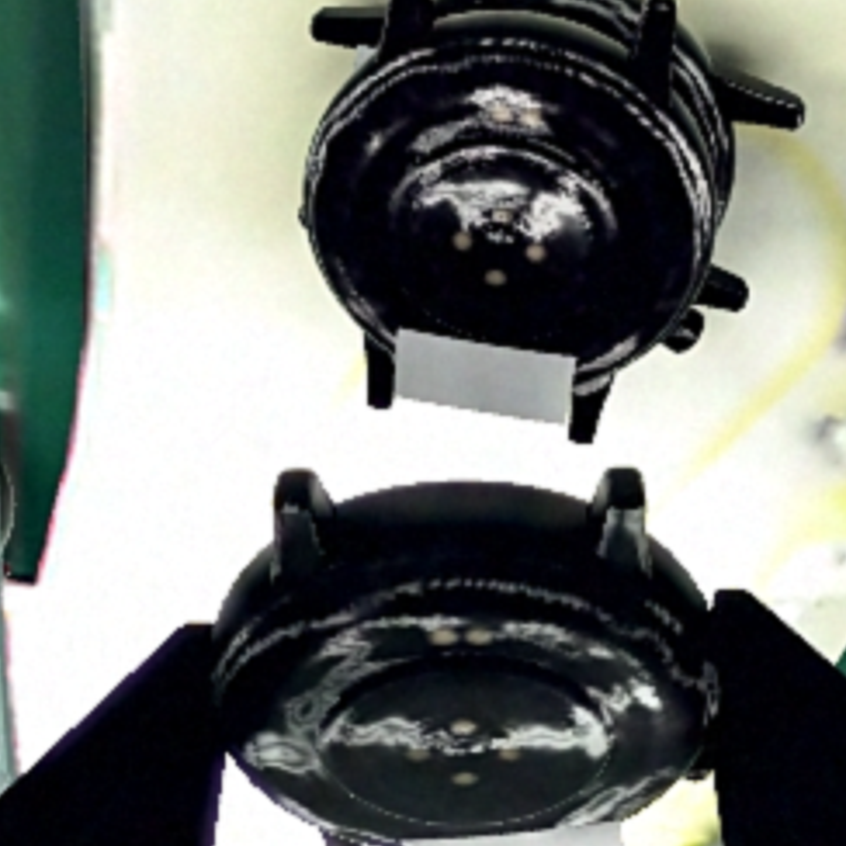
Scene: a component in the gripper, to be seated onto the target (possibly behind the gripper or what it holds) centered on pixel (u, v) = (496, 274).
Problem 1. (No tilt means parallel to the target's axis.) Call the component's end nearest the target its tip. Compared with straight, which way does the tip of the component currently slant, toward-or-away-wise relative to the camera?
Toward the camera
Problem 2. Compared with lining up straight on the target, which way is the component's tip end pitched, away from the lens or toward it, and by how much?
Toward the lens, 3°
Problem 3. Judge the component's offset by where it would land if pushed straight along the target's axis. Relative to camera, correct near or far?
Near
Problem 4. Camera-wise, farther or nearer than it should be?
Farther
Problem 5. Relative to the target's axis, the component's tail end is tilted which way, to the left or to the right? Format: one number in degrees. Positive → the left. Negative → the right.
-9
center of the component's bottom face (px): (465, 632)
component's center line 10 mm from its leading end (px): (464, 732)
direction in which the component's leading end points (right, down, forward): [-0.01, -0.59, 0.81]
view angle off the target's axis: 33 degrees
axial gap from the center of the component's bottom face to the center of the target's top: 30.8 mm
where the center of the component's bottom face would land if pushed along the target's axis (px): (507, 421)
